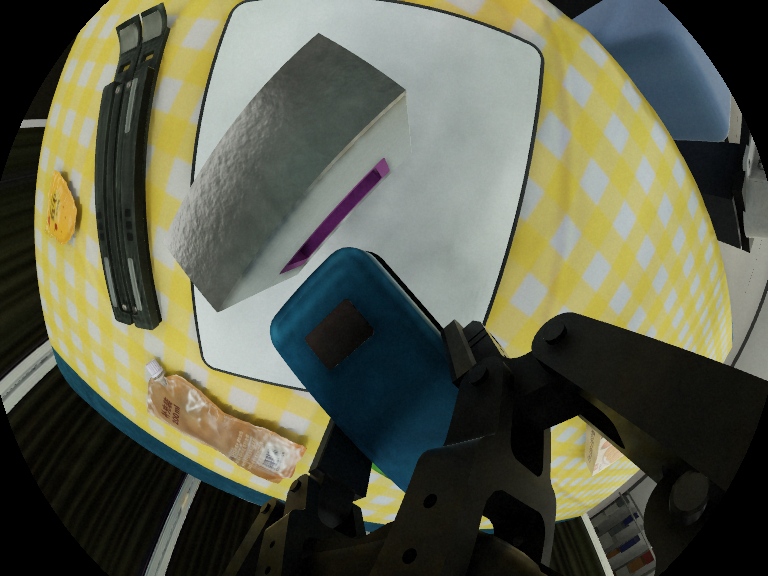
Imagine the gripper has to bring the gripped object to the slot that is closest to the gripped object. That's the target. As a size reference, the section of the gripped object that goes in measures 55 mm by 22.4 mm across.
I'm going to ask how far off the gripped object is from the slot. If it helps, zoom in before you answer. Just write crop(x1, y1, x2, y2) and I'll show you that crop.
crop(40, 106, 510, 576)
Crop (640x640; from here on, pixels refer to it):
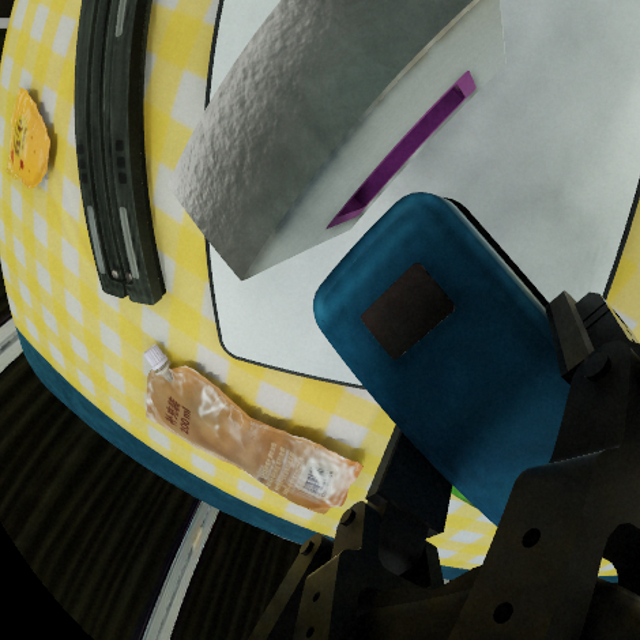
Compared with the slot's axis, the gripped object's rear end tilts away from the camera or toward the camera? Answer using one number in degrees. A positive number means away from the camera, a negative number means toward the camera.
-12
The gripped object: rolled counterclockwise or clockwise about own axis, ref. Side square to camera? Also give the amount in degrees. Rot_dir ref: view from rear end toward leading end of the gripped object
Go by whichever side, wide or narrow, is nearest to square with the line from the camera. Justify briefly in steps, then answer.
Across its leading end, its midline runs from (330, 287) to (420, 192)
Square to the camera, that would run from (316, 288) to (427, 200)
So it's rolled about 25° counterclockwise
So: counterclockwise, 25 deg
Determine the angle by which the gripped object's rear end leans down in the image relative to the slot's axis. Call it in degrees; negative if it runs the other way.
5
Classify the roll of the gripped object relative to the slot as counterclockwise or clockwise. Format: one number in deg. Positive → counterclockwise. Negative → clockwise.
0
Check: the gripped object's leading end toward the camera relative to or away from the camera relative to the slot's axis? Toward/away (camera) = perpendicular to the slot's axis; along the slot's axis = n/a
toward
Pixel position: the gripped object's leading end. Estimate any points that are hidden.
(371, 243)
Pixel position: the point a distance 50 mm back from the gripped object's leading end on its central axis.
(479, 373)
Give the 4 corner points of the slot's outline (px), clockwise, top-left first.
(456, 83), (466, 96), (363, 208), (336, 217)
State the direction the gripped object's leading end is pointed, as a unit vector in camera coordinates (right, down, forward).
[-0.65, -0.75, 0.14]
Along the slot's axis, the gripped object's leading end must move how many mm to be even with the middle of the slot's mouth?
14.8 mm
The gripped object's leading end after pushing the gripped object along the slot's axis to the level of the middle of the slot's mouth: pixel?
(338, 209)
